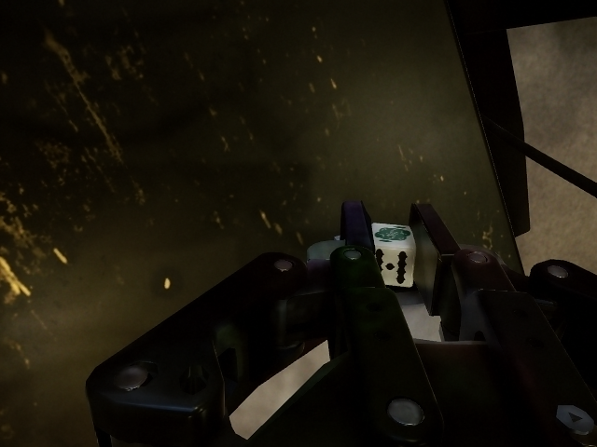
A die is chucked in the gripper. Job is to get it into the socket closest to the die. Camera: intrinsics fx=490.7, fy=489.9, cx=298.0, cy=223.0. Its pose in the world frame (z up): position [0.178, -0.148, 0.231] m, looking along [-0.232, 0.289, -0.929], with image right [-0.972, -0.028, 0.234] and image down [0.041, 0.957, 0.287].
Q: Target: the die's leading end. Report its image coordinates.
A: x=389, y=273
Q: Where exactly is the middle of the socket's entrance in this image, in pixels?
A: x=388, y=280
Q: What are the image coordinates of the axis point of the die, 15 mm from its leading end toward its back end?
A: x=393, y=236
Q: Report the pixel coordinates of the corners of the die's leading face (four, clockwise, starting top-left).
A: x=369, y=259, x=413, y=264, x=412, y=289, x=364, y=283
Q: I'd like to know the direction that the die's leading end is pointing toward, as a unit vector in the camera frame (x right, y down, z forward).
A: [0.01, 0.89, 0.46]
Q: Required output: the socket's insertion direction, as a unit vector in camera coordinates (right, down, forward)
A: [-0.01, 0.96, 0.29]
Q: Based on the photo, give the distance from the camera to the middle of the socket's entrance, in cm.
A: 18.3 cm
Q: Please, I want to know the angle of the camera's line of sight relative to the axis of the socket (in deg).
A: 67°
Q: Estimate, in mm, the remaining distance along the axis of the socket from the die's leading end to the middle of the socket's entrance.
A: 4.6 mm
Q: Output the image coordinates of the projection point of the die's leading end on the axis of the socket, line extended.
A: x=389, y=268
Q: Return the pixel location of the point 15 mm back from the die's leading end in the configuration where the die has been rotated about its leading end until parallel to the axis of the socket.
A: x=392, y=233
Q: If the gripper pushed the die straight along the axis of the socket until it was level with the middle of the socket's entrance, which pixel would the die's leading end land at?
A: x=388, y=285
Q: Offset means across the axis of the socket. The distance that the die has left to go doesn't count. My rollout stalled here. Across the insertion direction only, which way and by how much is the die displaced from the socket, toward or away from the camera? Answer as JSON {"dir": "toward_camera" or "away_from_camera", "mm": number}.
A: {"dir": "toward_camera", "mm": 4.6}
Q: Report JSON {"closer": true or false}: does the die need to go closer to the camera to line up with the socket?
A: {"closer": false}
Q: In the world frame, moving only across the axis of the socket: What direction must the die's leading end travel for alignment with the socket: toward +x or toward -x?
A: -x
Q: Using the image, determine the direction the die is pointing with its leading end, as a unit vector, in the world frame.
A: [-0.08, 0.98, -0.17]
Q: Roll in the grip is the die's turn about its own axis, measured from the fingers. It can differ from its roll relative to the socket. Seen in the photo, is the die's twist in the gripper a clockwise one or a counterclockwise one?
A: It's a clockwise twist.
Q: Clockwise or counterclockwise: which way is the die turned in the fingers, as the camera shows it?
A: clockwise
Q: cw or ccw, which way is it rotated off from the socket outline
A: cw
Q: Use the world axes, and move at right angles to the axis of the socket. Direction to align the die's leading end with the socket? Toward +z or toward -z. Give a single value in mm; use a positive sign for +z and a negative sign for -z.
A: -4.2
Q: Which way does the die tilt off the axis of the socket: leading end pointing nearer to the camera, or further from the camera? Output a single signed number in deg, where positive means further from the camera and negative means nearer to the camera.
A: 10
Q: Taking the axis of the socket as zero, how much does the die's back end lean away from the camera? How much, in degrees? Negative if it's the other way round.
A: -10
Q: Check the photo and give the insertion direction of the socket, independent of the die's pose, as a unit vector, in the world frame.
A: [-0.02, 1.00, 0.00]
